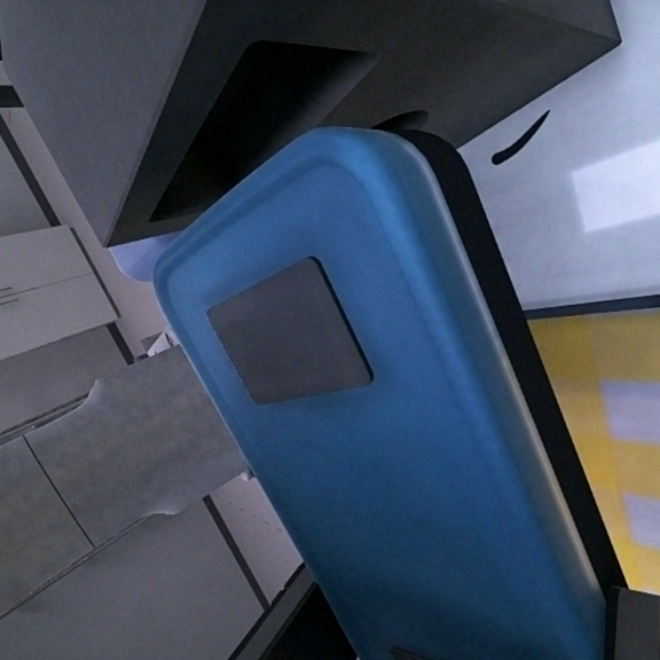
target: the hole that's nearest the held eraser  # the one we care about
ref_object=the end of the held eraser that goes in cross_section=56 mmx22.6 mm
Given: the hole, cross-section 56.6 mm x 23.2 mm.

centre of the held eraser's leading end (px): [269, 193]
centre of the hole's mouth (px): [244, 153]
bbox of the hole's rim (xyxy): [146, 38, 387, 223]
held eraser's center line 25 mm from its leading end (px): [337, 335]
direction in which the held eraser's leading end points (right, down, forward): [-0.40, -0.90, -0.19]
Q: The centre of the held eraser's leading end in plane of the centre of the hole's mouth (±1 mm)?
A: no
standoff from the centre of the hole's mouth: 11.0 mm
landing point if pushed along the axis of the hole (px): [236, 125]
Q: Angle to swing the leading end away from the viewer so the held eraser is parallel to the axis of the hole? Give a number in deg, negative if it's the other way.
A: 1.4
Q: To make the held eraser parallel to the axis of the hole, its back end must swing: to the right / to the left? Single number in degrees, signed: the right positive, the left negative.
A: -0.6
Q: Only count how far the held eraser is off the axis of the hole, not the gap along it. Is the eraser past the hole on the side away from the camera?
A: No
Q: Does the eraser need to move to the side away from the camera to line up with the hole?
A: Yes
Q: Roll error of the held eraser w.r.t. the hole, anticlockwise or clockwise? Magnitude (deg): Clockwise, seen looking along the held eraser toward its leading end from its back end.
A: 9.4 deg clockwise
